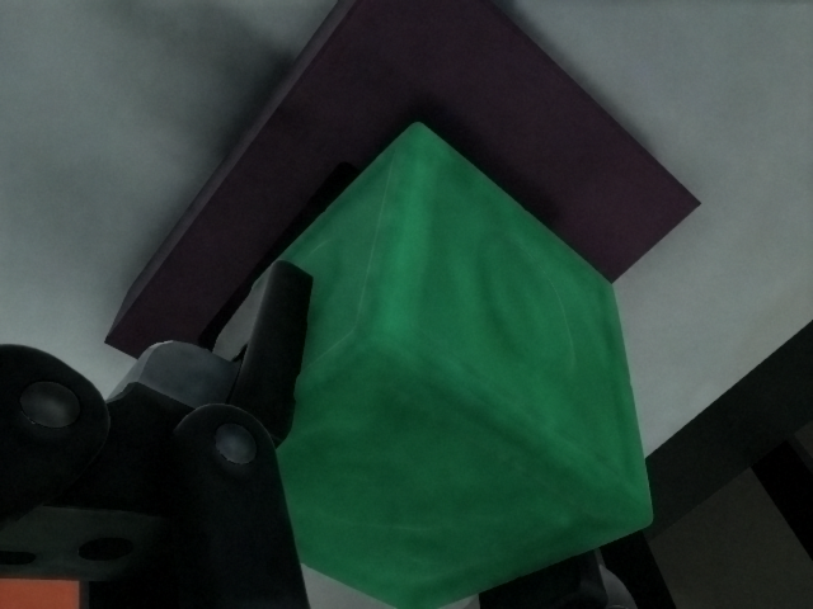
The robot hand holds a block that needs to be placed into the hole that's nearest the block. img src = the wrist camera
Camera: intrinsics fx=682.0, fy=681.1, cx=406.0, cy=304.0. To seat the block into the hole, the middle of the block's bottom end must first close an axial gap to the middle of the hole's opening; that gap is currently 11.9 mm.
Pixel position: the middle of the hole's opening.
[366, 321]

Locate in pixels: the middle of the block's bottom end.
[428, 282]

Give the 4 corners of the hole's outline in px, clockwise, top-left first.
[343, 157], [537, 299], [383, 443], [193, 342]

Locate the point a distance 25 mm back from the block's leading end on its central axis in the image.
[417, 372]

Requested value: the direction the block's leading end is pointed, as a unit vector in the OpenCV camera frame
[0.10, -0.67, 0.73]

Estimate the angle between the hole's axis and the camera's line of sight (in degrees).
35

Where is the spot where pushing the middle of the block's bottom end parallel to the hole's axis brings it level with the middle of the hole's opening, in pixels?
[422, 254]

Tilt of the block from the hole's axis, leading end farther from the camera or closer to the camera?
Closer

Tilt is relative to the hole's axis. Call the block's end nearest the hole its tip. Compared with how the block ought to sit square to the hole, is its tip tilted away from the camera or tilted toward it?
Toward it

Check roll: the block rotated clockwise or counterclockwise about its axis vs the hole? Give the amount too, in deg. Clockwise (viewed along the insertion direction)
1° clockwise

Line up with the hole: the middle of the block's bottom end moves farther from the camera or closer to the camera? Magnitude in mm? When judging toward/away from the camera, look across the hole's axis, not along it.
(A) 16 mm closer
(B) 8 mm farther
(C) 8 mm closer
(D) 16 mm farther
D

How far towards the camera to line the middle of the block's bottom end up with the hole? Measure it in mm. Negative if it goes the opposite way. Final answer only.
-16

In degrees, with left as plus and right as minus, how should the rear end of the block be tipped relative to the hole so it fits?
-12°

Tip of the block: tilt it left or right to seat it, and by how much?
Left by 12°

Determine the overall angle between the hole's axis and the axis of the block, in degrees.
14
